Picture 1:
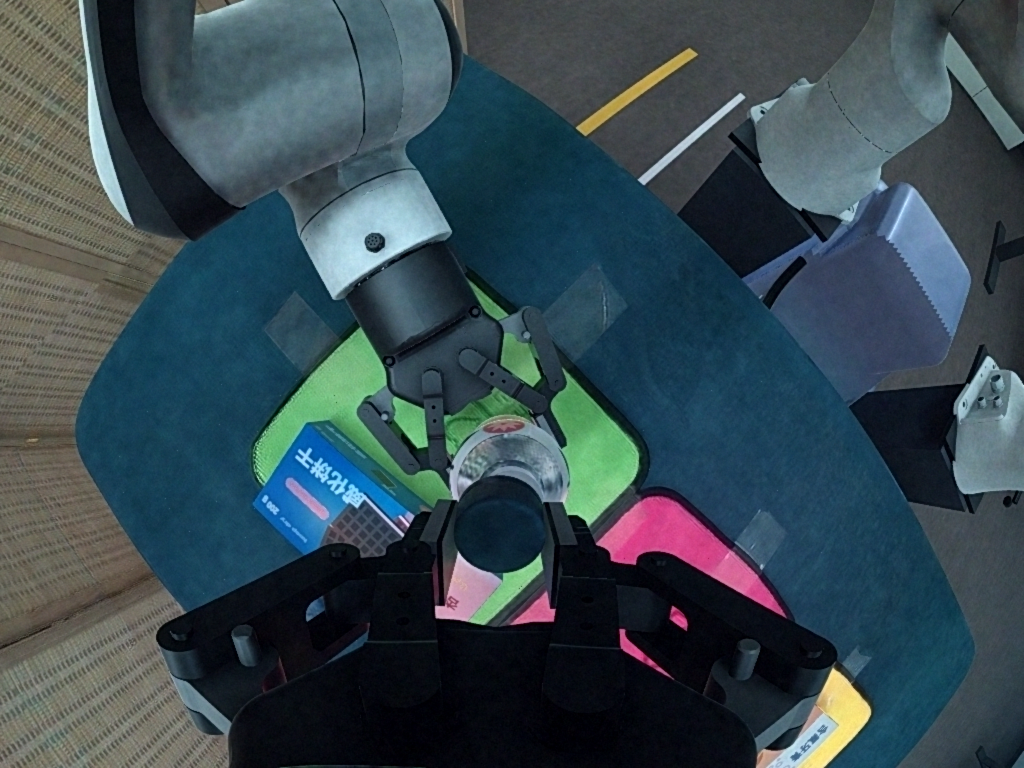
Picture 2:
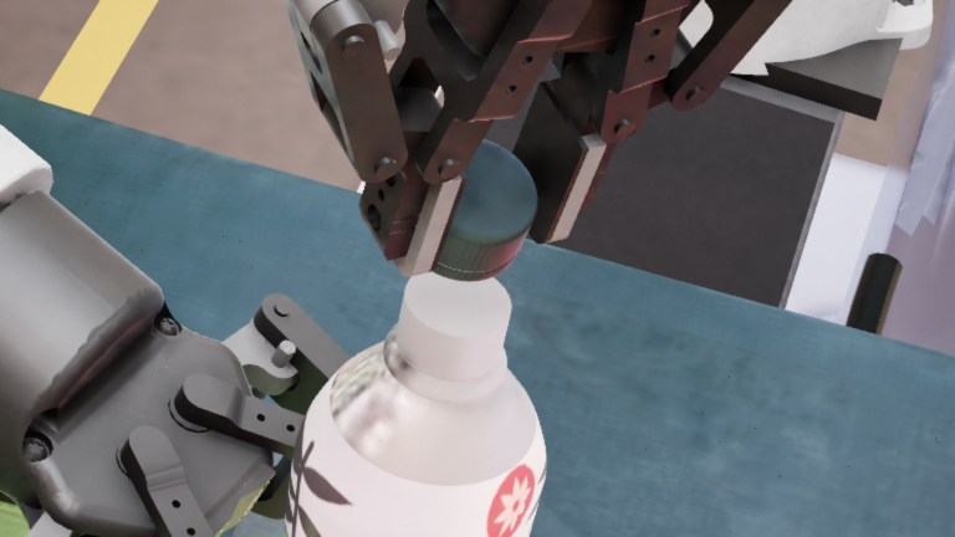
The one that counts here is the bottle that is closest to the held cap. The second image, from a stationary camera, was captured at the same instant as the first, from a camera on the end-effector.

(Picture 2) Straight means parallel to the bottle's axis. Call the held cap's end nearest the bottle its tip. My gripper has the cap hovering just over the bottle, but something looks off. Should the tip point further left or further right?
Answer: Further right.
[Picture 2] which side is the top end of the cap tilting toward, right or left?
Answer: right
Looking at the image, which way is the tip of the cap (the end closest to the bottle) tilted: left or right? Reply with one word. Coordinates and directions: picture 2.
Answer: left
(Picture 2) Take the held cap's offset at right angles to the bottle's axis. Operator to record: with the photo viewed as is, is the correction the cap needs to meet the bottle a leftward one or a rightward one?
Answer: Rightward
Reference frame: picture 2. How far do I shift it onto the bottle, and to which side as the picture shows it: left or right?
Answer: 3.9 mm to the right
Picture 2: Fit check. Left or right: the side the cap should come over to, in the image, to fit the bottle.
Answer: Right
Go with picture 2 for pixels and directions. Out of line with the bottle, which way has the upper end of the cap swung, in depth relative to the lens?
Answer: Toward the lens
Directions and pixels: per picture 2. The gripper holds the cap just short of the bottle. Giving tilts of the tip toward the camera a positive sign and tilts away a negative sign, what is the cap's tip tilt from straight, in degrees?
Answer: -14°
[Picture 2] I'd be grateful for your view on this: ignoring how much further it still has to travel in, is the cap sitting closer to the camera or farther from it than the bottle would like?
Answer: closer
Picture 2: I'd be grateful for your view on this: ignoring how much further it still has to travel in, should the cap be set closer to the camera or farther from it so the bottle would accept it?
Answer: farther
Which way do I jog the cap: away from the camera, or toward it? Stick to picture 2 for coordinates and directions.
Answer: away
